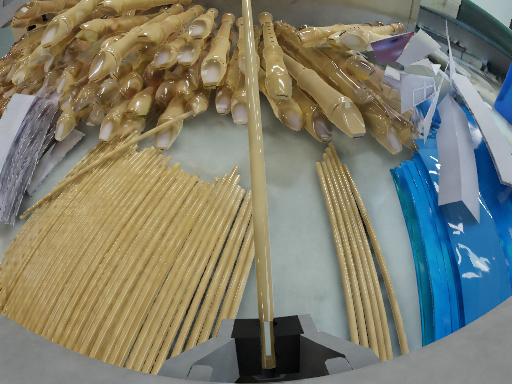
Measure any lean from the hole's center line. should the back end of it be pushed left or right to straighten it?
right
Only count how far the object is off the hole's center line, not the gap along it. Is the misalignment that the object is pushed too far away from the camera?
No
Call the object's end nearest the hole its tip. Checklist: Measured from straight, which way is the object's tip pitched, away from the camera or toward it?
The tip is pitched 3.5° toward the camera.
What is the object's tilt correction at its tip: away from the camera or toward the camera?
The tip needs 3.5° away from the camera.
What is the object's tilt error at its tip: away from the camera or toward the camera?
The tip is off by 3.5° toward the camera.
